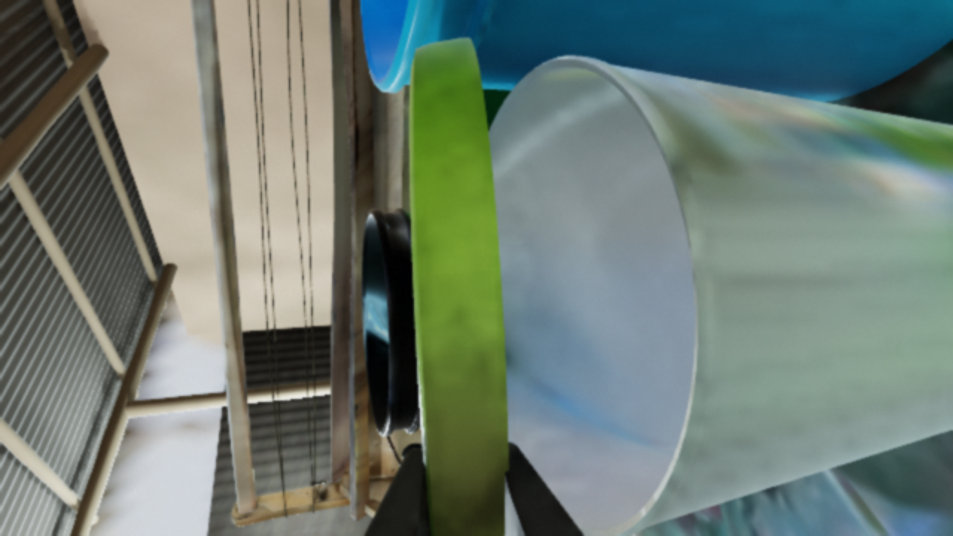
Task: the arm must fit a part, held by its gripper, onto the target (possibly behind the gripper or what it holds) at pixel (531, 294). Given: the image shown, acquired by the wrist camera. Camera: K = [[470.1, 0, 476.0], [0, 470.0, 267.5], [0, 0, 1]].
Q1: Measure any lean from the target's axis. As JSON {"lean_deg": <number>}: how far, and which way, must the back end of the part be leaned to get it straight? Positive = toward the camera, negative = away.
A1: {"lean_deg": 15}
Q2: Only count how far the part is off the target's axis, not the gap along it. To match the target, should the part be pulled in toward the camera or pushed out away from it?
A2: Pushed out
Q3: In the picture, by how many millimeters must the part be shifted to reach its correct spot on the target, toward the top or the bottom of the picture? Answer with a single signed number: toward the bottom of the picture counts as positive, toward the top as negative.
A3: -1.4 mm
